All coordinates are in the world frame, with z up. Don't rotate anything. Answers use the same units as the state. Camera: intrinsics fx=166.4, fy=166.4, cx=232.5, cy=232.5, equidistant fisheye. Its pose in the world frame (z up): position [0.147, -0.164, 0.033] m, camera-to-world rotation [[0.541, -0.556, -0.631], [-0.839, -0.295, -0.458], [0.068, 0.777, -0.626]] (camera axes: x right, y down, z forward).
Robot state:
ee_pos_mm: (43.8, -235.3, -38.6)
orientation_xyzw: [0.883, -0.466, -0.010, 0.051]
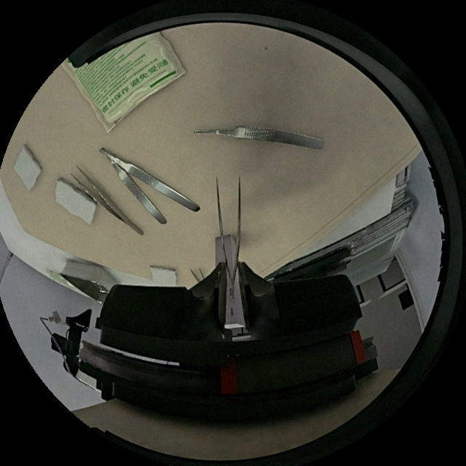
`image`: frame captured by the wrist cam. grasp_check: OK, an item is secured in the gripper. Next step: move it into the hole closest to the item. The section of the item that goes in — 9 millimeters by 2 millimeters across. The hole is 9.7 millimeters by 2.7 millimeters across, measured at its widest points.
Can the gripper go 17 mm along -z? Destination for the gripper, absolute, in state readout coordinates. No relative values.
(43.8, -235.3, -55.6)
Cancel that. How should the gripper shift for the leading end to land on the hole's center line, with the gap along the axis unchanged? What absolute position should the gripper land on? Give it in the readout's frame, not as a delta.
(41.6, -233.4, -45.4)
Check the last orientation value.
[0.883, -0.466, -0.010, 0.051]
